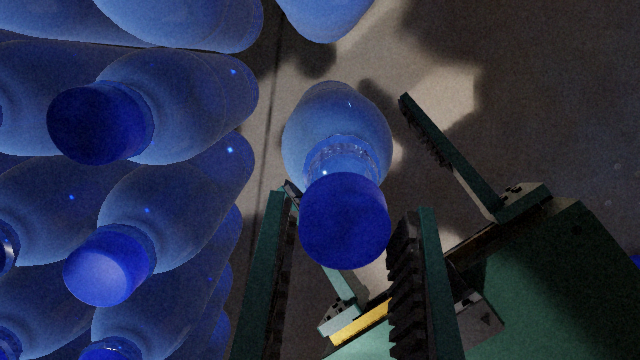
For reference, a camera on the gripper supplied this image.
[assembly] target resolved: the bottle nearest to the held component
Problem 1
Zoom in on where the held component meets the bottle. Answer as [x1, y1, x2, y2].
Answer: [300, 110, 460, 270]
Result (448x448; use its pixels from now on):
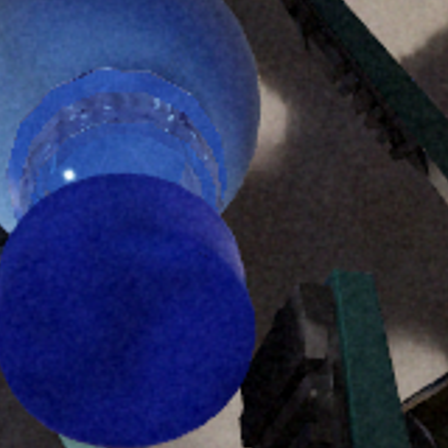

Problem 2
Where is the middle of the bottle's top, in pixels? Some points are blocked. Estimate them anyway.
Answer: [123, 212]

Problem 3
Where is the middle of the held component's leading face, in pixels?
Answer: [119, 285]

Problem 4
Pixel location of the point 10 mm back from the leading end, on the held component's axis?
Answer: [124, 330]

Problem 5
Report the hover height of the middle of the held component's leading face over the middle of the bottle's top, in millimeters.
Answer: 11

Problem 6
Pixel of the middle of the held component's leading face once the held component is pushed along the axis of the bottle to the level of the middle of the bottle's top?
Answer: [114, 251]

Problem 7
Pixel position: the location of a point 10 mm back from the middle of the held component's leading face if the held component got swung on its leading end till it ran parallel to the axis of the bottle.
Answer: [125, 320]

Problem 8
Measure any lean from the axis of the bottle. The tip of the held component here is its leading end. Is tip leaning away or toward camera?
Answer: toward

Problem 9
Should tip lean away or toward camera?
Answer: away

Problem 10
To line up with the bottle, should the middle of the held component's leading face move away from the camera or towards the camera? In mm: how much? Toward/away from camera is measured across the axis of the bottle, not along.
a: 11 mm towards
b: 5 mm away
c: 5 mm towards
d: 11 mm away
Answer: c

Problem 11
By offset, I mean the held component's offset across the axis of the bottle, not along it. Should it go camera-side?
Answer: Yes.

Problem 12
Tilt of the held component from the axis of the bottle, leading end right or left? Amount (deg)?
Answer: 2° right
